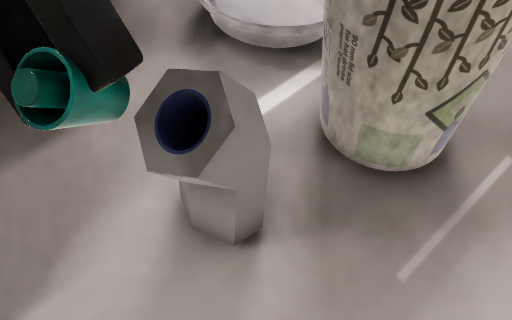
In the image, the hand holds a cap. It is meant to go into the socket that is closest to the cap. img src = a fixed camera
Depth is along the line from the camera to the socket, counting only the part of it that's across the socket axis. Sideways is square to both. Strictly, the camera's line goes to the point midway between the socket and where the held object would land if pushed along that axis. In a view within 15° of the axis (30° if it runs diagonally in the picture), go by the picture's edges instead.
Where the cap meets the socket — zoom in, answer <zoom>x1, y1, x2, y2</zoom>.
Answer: <zoom>0, 0, 300, 300</zoom>
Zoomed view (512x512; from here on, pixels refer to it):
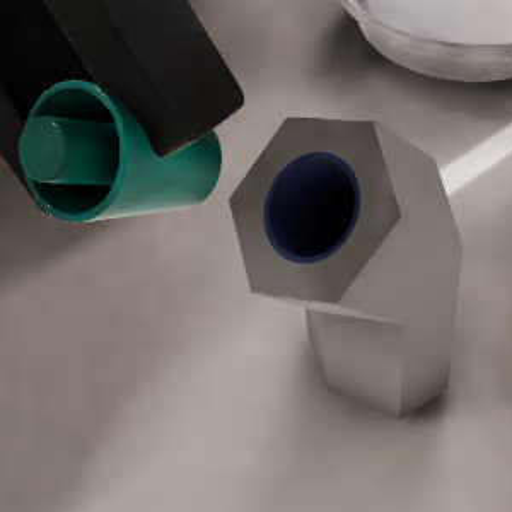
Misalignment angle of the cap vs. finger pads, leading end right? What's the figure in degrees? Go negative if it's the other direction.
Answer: 2
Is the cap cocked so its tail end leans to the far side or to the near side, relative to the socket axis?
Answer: near side
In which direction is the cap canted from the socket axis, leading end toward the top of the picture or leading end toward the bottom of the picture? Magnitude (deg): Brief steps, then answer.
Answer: Leading end at x=183, y=159
20 mm back along its center line: x=86, y=152
If it were straight, that would be at x=85, y=118
The difference has a component of 30.8 px toward the bottom of the picture
At about 7.29 px/mm, that's 30.8 / 7.29 = 4.2 mm
Its tail end leans asin(4.2 / 20) = 12° that way, so its leading end points toward the top of the picture
Answer: up, 12°
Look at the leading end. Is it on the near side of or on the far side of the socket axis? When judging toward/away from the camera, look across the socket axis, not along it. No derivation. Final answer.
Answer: far side
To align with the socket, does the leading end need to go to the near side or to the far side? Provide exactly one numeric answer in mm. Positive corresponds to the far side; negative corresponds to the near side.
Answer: -1.6
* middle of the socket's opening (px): x=310, y=207
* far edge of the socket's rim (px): x=273, y=191
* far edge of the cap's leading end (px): x=147, y=145
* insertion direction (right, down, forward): [0.44, 0.18, 0.88]
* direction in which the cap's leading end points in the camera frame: [0.42, -0.05, 0.90]
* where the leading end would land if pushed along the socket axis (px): x=302, y=210
